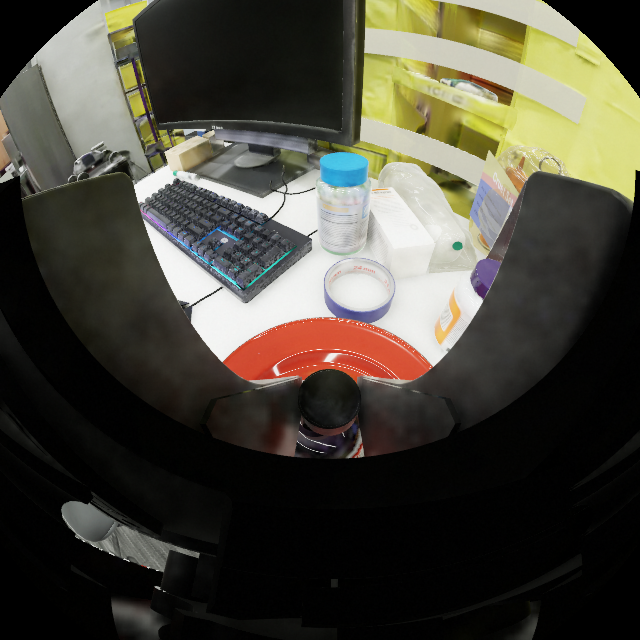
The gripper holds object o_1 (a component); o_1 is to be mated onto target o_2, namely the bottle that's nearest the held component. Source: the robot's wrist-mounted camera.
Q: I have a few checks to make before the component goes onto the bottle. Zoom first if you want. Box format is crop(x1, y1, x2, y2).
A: crop(250, 320, 400, 470)
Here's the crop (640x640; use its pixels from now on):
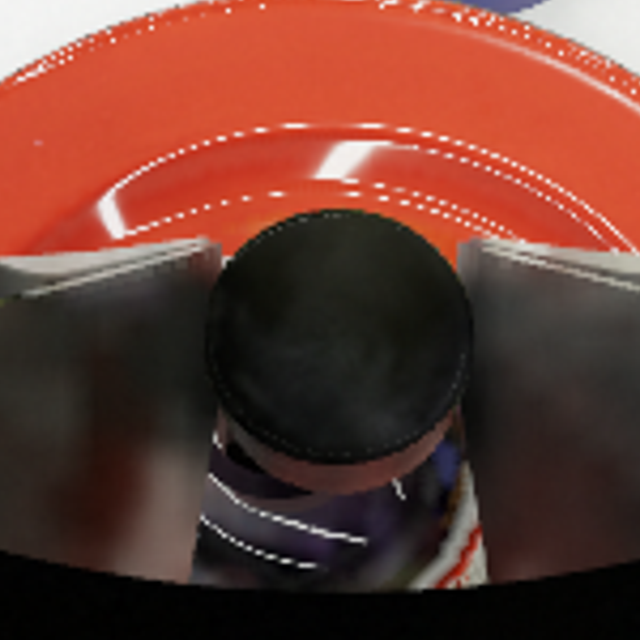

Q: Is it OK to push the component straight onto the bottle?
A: Not yet. Shift the component 7 mm to the left and 2 mm toward the bottom of the picture. Then guide it straight on.
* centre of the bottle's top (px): (277, 405)
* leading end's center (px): (339, 377)
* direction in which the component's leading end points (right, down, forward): [0.03, 0.54, 0.84]

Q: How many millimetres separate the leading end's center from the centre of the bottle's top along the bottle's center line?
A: Hard to tell when looking along the axis: probably 0 to 5 mm. A side view would settle it.
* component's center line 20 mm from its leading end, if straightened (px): (339, 325)
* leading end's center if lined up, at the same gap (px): (276, 399)
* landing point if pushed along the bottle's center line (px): (339, 384)
